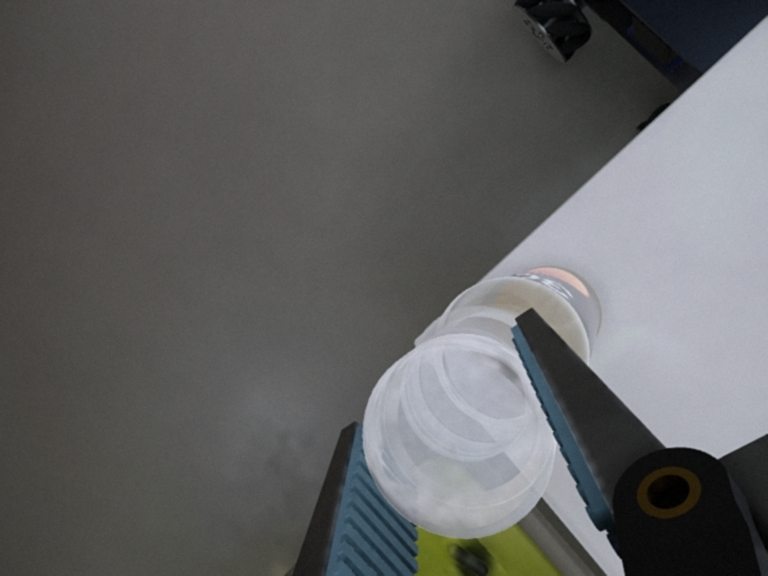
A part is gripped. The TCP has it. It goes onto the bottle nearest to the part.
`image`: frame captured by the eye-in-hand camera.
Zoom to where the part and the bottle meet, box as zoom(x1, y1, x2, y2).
zoom(400, 290, 680, 570)
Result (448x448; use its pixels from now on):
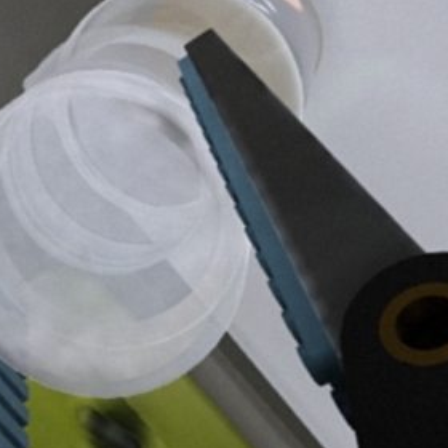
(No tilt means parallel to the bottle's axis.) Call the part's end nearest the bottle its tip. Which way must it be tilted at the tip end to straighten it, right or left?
right
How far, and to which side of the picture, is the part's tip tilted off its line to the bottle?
8° to the left
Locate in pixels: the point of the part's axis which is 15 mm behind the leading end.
(89, 233)
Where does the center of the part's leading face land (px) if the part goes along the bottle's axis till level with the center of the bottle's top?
(114, 197)
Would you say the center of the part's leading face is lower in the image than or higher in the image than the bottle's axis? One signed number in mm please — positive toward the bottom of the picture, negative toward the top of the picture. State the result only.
4.5
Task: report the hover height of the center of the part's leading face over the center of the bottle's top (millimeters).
5.8 mm
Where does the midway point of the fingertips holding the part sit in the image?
(95, 192)
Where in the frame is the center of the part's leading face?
(104, 209)
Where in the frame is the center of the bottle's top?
(100, 167)
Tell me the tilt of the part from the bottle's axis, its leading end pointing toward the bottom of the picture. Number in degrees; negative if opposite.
7
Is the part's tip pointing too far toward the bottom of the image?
Yes
